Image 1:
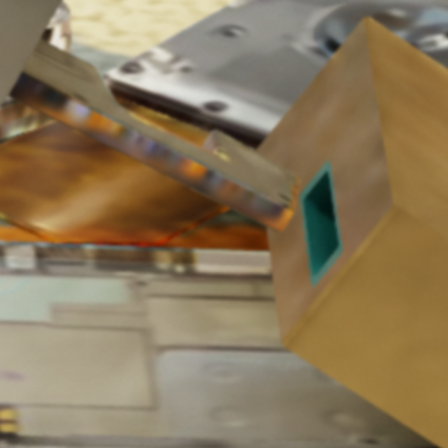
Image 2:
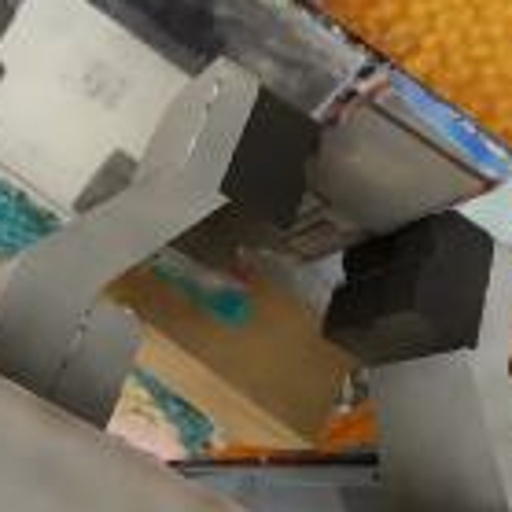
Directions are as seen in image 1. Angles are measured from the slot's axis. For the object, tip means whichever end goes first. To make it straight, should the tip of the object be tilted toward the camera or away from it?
The tip should be tilted 7.0° away from the camera.
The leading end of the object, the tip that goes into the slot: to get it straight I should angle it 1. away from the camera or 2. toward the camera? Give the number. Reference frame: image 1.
1
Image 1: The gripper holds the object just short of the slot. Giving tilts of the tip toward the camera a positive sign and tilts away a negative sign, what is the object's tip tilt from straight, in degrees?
+7.0°
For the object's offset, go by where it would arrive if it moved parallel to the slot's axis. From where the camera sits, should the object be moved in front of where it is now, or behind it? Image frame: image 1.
behind
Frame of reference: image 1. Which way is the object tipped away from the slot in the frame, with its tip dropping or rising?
rising
